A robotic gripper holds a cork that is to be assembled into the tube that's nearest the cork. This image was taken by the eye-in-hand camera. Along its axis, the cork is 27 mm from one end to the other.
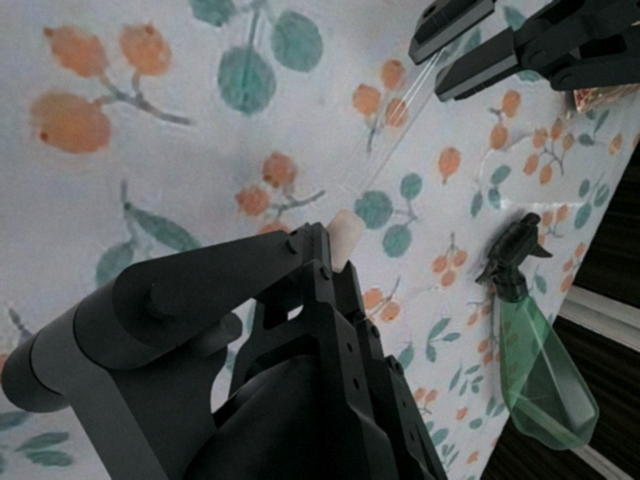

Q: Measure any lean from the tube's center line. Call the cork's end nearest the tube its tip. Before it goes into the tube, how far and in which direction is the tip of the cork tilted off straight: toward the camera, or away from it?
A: 16° away from the camera
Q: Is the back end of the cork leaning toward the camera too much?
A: Yes
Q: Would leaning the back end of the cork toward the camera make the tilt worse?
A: Yes
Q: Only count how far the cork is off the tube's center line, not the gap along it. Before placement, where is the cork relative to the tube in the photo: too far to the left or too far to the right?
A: It's too far to the right.
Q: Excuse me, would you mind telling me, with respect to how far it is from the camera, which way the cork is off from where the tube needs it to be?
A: Too near the camera
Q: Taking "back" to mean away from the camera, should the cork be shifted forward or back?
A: back
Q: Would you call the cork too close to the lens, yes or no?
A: Yes
